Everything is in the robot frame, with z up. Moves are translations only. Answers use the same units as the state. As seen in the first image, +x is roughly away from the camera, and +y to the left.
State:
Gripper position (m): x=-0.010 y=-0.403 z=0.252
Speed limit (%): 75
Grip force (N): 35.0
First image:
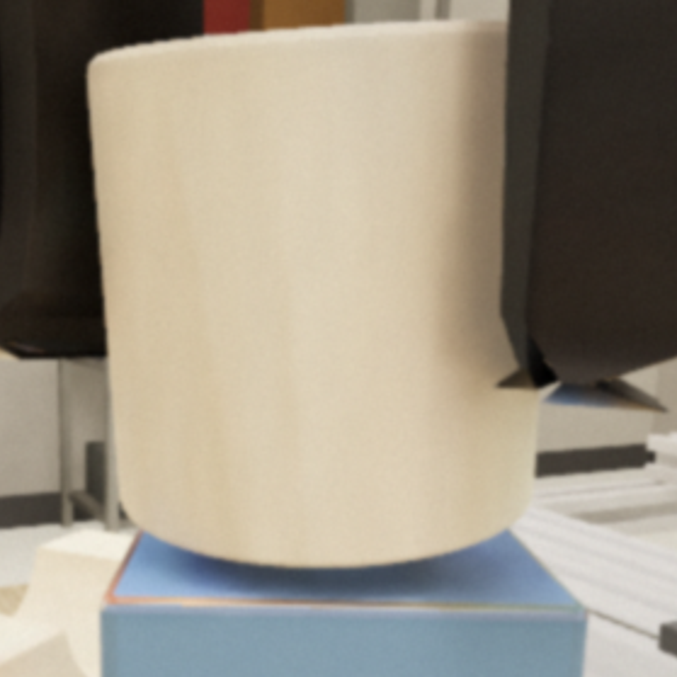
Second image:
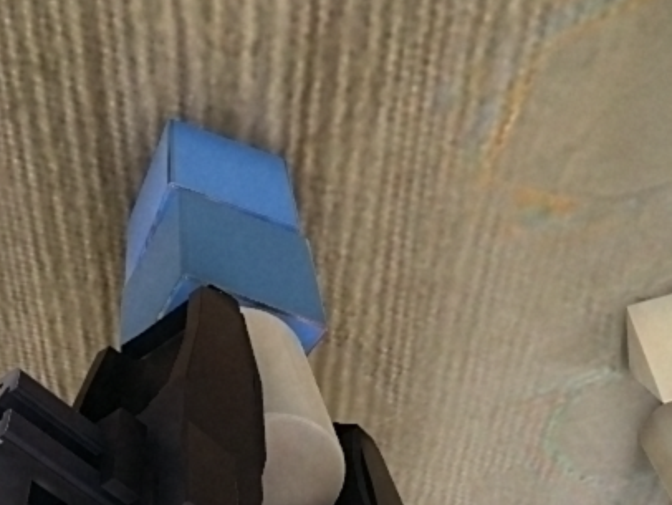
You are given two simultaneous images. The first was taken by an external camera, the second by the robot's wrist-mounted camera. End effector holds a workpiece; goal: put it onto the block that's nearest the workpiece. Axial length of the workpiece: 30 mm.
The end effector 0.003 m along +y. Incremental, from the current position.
x=0.000 y=0.003 z=0.000

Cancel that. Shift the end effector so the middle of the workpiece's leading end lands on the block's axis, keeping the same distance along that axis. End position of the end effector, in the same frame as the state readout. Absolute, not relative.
x=-0.010 y=-0.404 z=0.252
